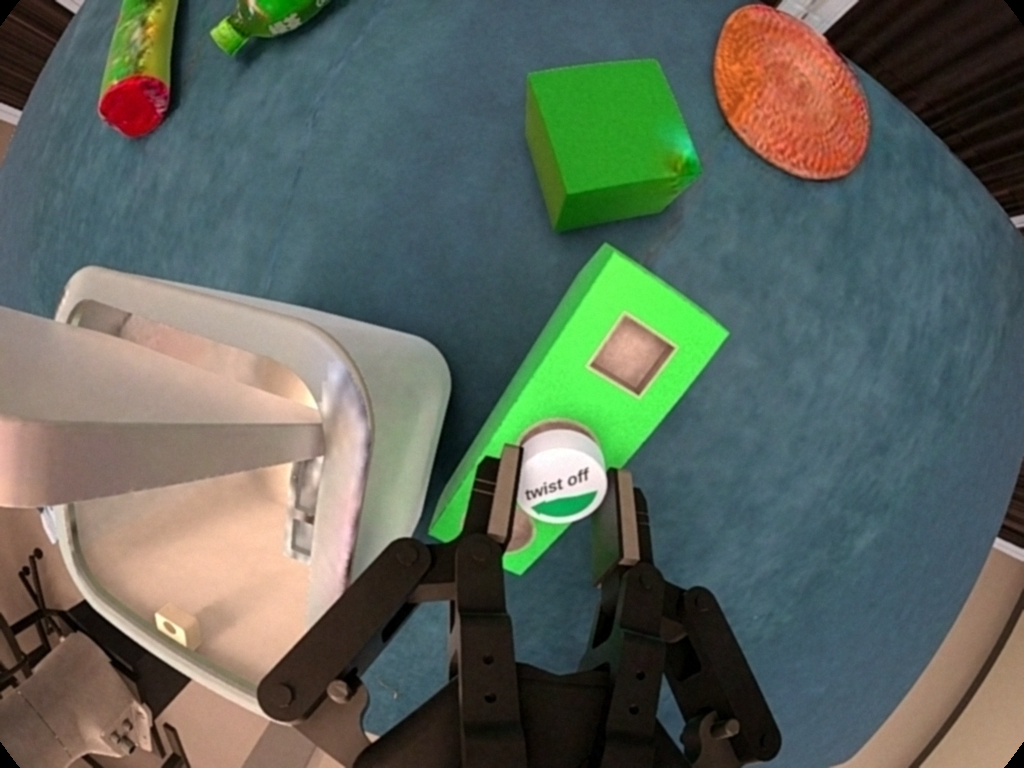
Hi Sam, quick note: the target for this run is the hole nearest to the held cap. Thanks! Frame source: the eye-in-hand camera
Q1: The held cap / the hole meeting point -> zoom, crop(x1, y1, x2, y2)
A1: crop(430, 350, 630, 550)
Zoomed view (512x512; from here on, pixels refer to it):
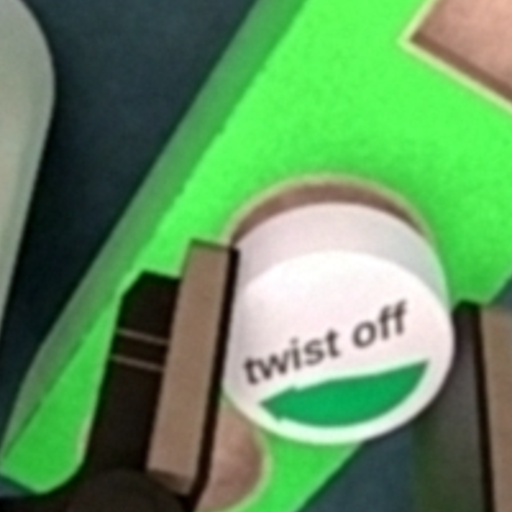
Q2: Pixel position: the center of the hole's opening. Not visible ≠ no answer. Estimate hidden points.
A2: (326, 270)
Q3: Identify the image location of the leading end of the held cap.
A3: (330, 303)
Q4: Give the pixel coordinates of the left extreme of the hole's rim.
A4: (224, 270)
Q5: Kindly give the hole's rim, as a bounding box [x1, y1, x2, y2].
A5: [224, 182, 428, 349]
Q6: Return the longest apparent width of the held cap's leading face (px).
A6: 232
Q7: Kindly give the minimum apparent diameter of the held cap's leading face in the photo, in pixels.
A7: 189
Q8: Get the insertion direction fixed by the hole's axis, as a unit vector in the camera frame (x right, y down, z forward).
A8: [0.09, -0.43, 0.90]
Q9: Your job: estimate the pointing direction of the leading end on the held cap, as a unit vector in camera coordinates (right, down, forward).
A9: [0.05, -0.40, 0.92]
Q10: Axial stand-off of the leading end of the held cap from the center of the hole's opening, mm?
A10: 27 mm
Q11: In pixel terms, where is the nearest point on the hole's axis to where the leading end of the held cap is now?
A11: (326, 374)
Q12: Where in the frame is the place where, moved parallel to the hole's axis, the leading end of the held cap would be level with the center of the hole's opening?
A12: (330, 204)
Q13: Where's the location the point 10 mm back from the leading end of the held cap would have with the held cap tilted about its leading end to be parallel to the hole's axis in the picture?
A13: (330, 348)
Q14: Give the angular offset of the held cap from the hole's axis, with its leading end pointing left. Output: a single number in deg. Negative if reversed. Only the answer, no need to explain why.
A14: 3
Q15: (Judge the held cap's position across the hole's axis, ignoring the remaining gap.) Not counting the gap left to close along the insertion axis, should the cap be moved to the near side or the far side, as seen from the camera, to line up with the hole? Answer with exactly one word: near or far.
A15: far
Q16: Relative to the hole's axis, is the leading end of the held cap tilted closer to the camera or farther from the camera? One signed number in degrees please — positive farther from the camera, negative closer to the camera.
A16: 2
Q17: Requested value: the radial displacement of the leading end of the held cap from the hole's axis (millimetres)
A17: 13
